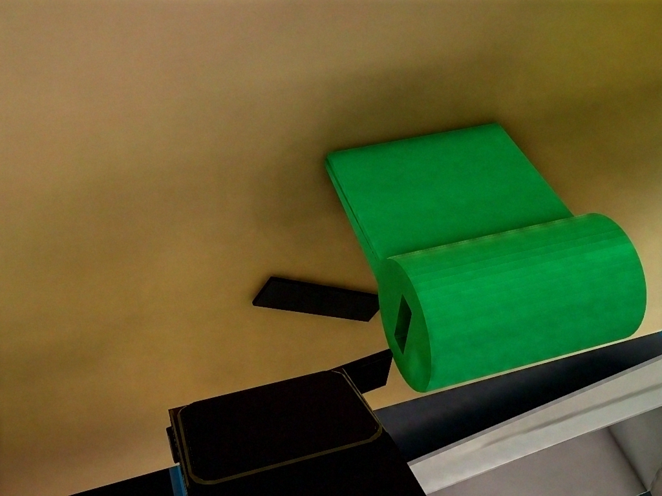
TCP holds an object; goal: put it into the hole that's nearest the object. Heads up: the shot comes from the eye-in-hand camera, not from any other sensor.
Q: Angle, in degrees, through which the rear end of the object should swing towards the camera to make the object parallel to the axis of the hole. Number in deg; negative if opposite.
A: -3.4
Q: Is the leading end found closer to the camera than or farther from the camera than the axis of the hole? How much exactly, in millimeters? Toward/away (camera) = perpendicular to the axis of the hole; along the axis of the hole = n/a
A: 3.2 mm closer
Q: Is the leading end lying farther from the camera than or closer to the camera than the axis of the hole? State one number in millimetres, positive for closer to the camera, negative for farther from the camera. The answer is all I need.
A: 3.2
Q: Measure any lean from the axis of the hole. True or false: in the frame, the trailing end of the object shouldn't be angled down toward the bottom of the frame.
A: True
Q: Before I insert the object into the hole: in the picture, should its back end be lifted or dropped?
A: Lifted
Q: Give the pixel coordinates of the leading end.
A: (388, 367)
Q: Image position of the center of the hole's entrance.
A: (402, 325)
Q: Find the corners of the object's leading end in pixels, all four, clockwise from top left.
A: (389, 347), (393, 355), (386, 385), (382, 378)
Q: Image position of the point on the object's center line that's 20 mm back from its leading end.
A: (278, 407)
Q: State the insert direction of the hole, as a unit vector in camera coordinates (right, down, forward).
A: [0.95, -0.20, 0.24]
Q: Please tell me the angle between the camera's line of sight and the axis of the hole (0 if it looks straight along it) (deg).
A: 72.0
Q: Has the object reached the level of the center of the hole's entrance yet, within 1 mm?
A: no
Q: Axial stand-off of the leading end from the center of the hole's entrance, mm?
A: 5.5 mm
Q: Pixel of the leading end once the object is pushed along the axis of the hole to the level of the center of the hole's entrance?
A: (417, 359)
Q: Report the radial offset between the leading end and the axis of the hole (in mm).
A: 7.2
